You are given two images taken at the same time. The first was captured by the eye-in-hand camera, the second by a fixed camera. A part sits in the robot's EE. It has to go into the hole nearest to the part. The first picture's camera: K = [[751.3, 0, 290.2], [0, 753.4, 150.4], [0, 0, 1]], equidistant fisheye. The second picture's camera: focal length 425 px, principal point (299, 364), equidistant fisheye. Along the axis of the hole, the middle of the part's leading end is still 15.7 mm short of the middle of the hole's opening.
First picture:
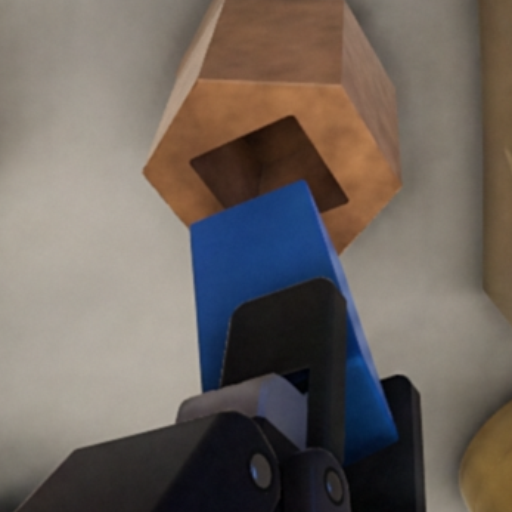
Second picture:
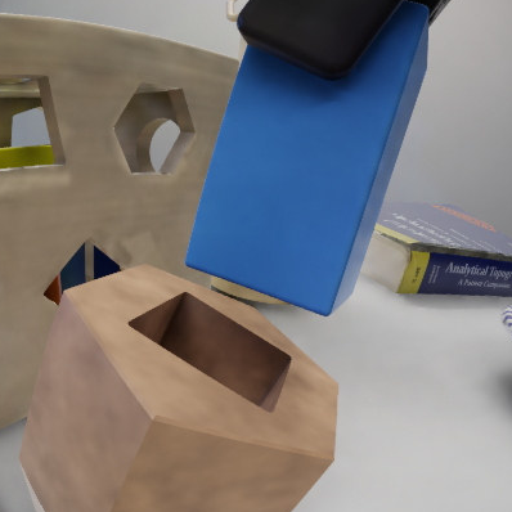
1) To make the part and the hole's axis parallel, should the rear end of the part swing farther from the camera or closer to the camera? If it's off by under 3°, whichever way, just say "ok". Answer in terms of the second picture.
ok
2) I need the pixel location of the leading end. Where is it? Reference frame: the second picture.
(276, 281)
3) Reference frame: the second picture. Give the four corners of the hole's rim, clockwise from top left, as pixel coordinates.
(125, 323), (185, 290), (293, 357), (272, 415)
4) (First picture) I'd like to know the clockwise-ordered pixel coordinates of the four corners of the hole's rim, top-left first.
(186, 160), (292, 113), (351, 202), (249, 240)
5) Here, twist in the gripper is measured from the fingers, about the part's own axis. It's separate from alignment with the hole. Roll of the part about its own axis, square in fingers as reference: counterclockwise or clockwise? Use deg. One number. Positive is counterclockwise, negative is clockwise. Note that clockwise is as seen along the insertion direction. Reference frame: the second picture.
-10
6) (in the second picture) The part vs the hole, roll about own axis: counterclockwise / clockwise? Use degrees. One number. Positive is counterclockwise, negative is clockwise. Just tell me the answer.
-10
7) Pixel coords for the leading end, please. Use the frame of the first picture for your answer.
(267, 245)
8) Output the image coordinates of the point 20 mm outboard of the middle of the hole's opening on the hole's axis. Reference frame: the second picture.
(268, 261)
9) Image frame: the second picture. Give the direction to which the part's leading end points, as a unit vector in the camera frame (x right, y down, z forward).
[-0.30, 0.88, 0.36]
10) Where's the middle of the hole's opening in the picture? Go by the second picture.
(220, 342)
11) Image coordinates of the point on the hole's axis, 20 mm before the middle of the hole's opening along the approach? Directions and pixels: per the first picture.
(261, 234)
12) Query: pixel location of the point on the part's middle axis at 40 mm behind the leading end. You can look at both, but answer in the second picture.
(334, 102)
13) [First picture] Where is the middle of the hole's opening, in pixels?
(269, 181)
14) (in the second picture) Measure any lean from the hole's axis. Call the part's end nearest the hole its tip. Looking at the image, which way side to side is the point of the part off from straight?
Right
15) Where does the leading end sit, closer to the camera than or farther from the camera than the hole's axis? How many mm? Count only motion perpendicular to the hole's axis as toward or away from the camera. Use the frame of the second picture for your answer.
Farther, 7 mm
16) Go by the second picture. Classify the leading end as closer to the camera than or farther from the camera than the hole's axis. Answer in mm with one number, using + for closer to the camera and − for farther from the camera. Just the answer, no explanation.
-7
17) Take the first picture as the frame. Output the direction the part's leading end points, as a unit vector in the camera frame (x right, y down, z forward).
[-0.14, -0.49, 0.86]
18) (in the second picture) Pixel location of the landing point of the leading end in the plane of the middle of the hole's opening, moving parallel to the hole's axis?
(241, 340)
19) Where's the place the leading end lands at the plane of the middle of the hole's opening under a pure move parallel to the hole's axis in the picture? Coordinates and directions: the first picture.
(273, 204)
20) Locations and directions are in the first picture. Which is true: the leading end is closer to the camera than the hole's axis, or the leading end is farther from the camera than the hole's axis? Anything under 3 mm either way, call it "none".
Farther
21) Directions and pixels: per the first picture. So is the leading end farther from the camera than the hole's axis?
Yes
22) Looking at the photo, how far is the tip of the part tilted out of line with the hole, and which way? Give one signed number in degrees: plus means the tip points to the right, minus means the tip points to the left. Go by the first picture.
-11°
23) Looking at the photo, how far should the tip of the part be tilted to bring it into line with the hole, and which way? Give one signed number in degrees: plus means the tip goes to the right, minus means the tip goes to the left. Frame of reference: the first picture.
11°
